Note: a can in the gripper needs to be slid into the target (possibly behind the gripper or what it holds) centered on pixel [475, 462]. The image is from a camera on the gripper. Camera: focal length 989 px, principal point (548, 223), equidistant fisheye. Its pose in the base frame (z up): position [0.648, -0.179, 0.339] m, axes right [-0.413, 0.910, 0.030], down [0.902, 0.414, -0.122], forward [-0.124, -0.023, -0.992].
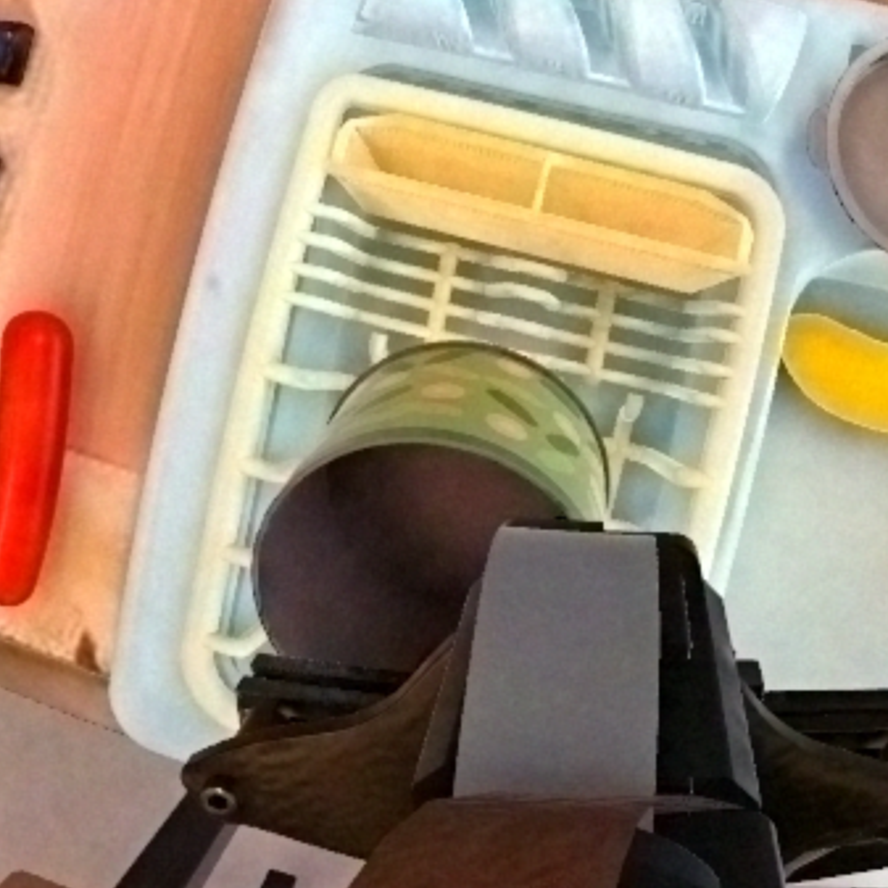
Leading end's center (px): (463, 479)
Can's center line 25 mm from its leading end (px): (447, 528)
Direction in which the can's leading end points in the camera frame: [0.05, -0.16, 0.99]
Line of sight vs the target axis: 7°
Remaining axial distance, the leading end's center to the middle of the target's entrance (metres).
Hard to tell from nearly end-on: roughly 0.0210 to 0.0470 m. A side view would settle it.
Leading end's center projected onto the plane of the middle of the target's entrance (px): (468, 465)
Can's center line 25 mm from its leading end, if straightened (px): (456, 496)
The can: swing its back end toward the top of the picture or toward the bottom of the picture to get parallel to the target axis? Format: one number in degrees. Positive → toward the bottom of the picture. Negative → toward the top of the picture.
-16
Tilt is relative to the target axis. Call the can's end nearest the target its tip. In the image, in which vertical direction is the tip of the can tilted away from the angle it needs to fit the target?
Up
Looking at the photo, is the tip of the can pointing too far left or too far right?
It's pointing too far right.
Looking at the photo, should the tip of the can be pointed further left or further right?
It should be pointed further left.
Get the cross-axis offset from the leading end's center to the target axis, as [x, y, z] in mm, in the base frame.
[-1.4, 1.3, 0.0]
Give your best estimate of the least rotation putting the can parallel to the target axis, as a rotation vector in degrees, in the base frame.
[3, -16, 0]
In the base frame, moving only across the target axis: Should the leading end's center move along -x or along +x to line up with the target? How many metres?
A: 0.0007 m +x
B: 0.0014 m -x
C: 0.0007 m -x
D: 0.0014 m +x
B
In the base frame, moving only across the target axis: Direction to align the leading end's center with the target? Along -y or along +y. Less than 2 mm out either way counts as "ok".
ok
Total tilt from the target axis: 17°
